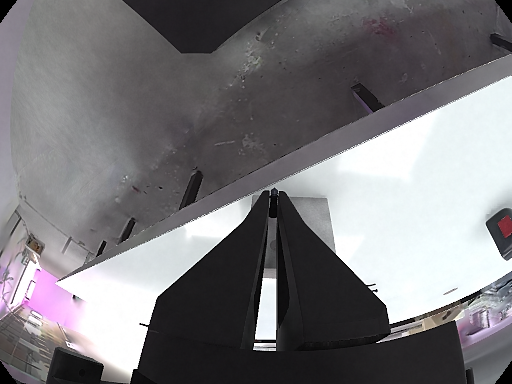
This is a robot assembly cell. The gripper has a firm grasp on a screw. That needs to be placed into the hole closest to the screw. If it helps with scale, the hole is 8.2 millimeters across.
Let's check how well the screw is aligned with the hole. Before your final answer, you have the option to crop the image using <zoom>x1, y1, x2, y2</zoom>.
<zoom>240, 180, 340, 280</zoom>
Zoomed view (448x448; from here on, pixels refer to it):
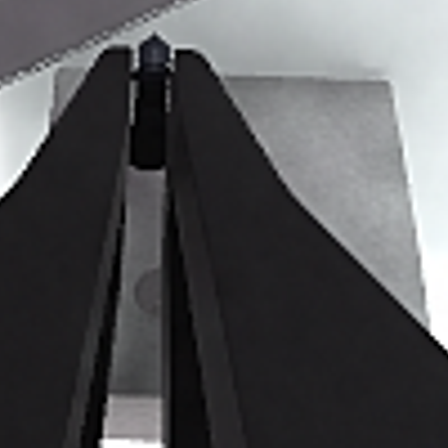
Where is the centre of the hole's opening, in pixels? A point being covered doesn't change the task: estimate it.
(162, 292)
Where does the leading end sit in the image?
(147, 146)
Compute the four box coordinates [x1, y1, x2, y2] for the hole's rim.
[132, 268, 192, 318]
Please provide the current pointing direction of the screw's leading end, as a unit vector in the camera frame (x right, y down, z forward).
[0.02, 0.68, 0.74]
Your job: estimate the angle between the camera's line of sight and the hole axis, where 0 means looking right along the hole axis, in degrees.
29
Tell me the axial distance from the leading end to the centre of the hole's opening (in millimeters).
29.1
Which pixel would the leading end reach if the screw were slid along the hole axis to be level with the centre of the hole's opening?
(139, 273)
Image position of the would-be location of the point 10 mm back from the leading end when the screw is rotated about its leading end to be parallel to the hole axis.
(150, 89)
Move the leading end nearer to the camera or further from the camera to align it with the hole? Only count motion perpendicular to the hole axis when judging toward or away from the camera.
nearer
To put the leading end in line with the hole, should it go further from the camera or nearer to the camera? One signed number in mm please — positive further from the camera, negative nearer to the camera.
-2.7
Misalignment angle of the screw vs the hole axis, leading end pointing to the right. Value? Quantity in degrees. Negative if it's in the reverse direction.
0
